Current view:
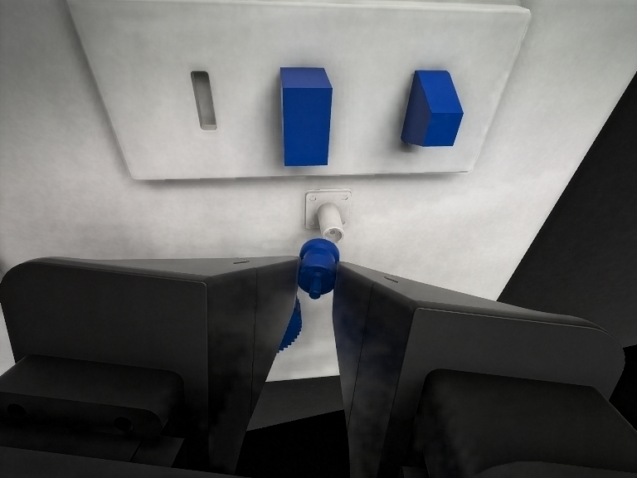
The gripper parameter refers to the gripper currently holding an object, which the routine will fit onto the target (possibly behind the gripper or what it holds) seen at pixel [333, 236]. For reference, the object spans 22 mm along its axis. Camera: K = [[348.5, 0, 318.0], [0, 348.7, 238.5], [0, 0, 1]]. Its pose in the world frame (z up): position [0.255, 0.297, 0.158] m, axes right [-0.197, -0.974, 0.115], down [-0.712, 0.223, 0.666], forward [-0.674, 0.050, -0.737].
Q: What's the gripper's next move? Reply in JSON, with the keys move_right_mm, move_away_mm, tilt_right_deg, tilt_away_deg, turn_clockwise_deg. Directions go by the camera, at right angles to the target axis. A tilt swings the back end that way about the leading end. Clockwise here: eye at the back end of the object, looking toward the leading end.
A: {"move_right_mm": 6.0, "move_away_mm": -2.6, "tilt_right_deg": 10, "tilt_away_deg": 10, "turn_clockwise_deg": 0}

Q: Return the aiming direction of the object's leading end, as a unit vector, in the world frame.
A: [-0.18, -0.16, -0.97]

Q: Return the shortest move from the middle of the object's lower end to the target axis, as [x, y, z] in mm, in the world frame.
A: [2.3, -6.1, 0.0]

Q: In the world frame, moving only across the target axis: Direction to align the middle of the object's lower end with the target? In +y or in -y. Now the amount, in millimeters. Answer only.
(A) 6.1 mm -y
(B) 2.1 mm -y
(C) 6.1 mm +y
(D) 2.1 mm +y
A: A

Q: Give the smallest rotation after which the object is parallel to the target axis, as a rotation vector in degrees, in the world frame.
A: [9, -10, 0]

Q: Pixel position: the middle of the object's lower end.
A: (319, 254)

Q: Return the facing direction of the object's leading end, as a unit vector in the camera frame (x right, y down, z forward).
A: [0.08, -0.56, 0.83]

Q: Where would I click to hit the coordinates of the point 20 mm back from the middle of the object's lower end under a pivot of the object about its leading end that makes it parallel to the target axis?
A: (327, 298)
